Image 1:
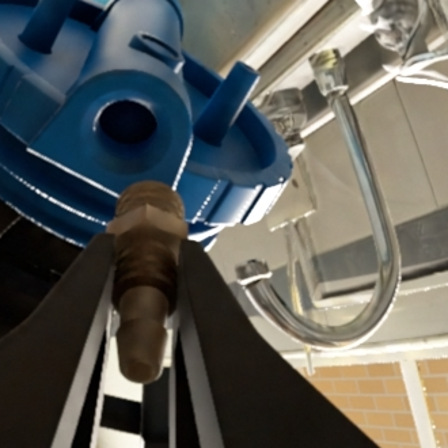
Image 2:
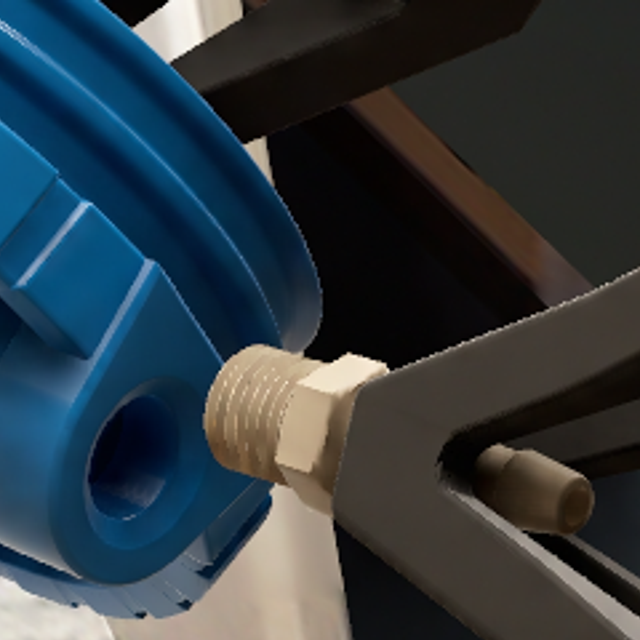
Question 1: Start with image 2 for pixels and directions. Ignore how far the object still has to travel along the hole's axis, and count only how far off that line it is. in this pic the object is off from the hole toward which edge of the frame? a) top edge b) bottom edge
a

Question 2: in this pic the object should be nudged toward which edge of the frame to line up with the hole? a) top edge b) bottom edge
b

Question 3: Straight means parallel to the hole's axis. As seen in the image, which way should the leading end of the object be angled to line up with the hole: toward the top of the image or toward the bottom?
top

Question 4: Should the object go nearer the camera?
No

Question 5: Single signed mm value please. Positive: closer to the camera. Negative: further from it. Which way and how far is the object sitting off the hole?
6
